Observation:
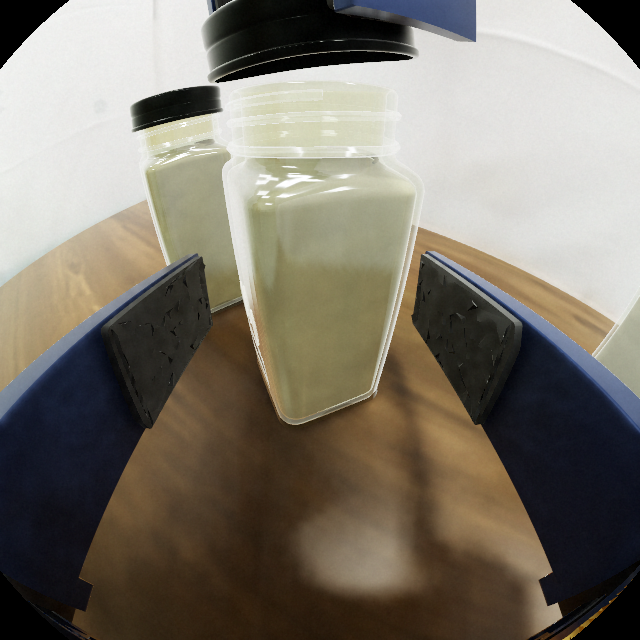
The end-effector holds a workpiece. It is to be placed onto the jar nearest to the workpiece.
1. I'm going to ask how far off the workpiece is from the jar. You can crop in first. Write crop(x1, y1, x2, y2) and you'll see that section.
crop(90, 0, 460, 370)
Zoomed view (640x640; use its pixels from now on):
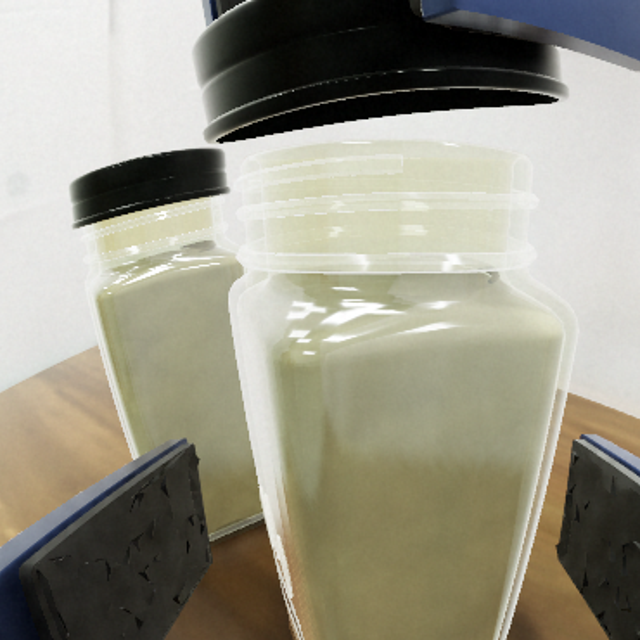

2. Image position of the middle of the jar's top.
[386, 149]

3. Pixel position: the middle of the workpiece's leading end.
[385, 108]

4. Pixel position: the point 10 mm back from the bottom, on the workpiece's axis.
[374, 35]

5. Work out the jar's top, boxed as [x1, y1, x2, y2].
[240, 137, 531, 160]

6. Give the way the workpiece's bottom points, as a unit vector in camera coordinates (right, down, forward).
[0.13, 0.66, 0.74]

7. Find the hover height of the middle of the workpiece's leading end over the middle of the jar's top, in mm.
5.2

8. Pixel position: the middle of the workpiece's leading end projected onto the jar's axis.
[387, 112]

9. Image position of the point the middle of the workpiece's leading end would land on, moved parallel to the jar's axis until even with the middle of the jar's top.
[385, 147]

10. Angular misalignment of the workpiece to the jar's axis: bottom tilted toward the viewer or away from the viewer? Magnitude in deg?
5 deg away

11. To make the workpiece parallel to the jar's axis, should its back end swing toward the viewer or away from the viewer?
Away

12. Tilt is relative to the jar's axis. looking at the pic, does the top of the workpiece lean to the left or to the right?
left

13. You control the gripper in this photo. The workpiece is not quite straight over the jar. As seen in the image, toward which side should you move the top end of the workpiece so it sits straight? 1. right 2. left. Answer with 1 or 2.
1

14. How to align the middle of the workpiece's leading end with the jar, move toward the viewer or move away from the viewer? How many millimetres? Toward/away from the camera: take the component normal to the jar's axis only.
Can't tell exactly from this view: probably between 2.0 mm toward and 12.0 mm away. A closer look or another angle would help.
